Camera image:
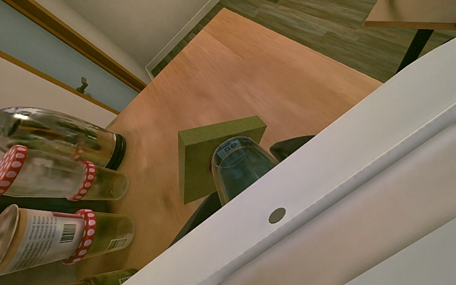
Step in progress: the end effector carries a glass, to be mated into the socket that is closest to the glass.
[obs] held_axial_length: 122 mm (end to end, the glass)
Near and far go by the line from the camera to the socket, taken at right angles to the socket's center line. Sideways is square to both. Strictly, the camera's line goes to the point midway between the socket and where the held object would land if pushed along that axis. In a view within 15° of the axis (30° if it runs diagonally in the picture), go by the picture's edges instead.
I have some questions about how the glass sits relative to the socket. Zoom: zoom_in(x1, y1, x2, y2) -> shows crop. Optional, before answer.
zoom_in(180, 90, 290, 200)
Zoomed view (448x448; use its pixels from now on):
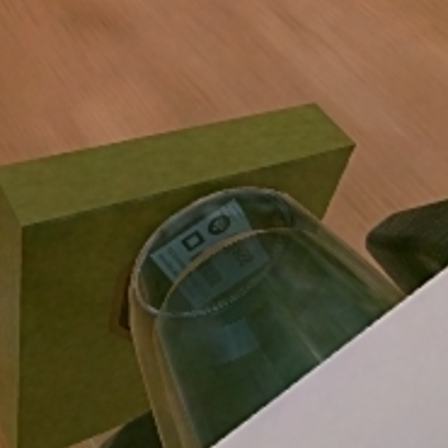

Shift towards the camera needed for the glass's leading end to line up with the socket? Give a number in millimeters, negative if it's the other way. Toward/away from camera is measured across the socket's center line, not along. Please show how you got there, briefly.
Leading end at (211, 254), socket at (210, 273)
Gap along the axis ≈ 4.3 mm
Pushed straight in, it lands at (203, 243)
Its miss has a component of 28.5 px towards the camera
Scale that way ≈ 1.8 px/mm
Offset = 28.5 / 1.8 = 15.8 mm
Answer: -15.8

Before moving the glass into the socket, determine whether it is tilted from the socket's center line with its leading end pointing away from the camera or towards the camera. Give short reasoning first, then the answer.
Leading end at (211, 254)
30 mm back along its center line: (267, 339)
If it were straight, that would be at (271, 341)
The difference has a component of 4.0 px towards the camera
At about 1.58 px/mm, that's 4.0 / 1.58 = 2.5 mm
Its rear end leans asin(2.5 / 30) = 5° that way, so its leading end points away from the camera
Answer: away
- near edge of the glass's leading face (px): (179, 207)
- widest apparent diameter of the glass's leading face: 179 px
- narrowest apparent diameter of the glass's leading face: 103 px
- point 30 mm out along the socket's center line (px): (265, 354)
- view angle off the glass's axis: 55°
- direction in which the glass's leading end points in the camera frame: [-0.44, -0.64, 0.62]
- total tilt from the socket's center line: 5°
